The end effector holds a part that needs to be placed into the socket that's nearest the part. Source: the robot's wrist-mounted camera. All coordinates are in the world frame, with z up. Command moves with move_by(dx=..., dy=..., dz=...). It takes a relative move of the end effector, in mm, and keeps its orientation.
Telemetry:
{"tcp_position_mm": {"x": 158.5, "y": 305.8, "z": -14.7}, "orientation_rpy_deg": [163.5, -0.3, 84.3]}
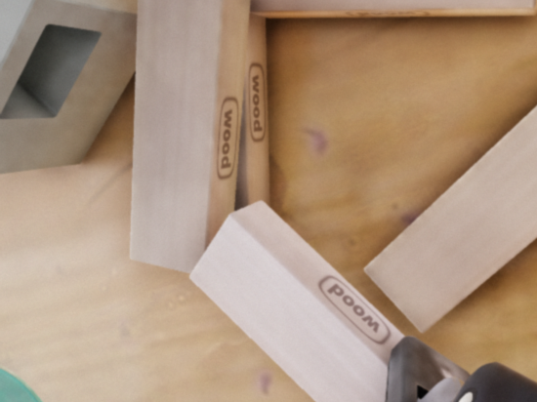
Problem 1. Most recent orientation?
[163.5, -0.3, 84.3]

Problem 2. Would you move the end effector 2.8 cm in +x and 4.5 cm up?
move_by(dx=28.0, dy=0.0, dz=45.0)
